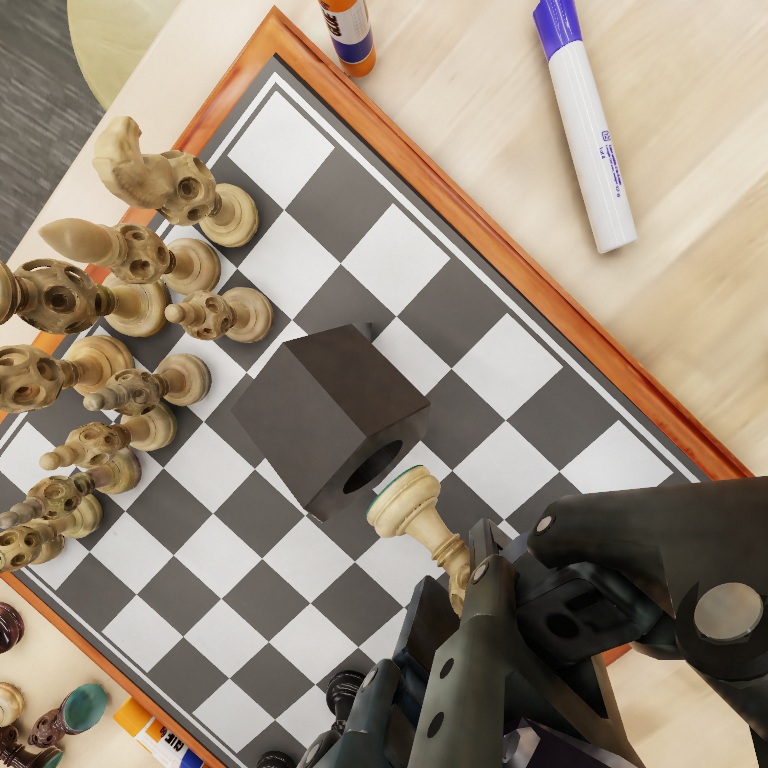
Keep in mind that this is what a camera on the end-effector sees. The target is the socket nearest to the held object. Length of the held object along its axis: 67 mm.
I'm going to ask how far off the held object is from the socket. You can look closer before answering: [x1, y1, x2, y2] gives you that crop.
[310, 410, 550, 650]
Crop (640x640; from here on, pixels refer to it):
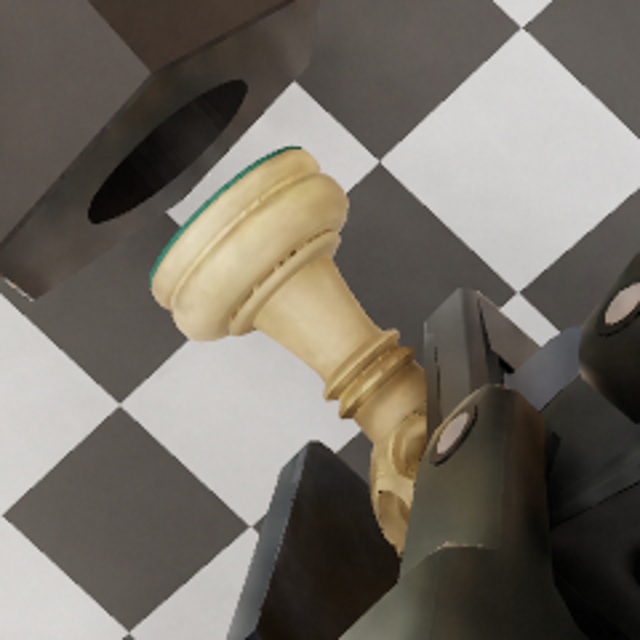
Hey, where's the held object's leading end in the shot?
[227, 216]
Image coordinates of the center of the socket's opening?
[171, 150]
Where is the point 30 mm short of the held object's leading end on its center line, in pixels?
[391, 403]
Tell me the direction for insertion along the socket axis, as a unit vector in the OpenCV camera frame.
[-0.65, -0.67, 0.36]
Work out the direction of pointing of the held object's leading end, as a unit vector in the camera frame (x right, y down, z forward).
[-0.64, -0.62, 0.46]
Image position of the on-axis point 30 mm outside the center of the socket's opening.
[324, 327]
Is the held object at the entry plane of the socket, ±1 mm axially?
No
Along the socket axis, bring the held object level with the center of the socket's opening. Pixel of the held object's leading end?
[170, 150]
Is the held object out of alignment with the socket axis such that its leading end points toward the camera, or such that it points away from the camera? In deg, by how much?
Away, 6°
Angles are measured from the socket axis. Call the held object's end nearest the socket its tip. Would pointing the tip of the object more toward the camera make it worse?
No
